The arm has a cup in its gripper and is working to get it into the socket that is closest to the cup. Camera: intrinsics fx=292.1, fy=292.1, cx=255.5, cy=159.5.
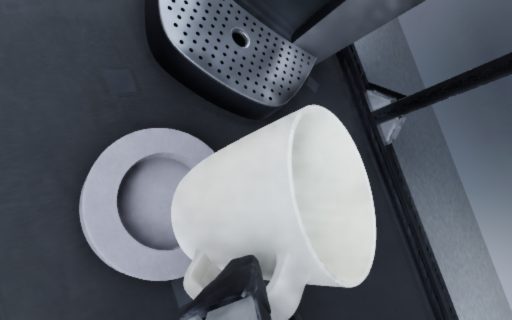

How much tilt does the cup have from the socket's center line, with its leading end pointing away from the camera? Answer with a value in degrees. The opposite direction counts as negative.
-15
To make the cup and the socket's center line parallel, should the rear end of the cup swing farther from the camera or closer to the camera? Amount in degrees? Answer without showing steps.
15° closer
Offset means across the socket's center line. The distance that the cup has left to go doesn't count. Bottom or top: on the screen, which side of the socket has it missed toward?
bottom
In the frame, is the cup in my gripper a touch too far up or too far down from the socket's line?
down
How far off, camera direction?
8.1 mm too far from the camera.
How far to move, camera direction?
8.1 mm toward the camera.
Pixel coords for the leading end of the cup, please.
(211, 215)
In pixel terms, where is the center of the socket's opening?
(170, 199)
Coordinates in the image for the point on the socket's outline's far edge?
(212, 187)
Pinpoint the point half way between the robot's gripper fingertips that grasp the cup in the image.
(265, 274)
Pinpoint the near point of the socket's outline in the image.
(118, 213)
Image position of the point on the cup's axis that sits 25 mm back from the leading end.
(240, 209)
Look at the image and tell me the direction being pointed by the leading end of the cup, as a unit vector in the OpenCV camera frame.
[-0.76, 0.25, 0.61]
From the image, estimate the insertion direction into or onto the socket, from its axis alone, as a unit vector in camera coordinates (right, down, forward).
[-0.56, 0.24, 0.79]
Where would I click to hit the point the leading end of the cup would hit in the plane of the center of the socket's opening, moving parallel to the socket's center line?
(187, 220)
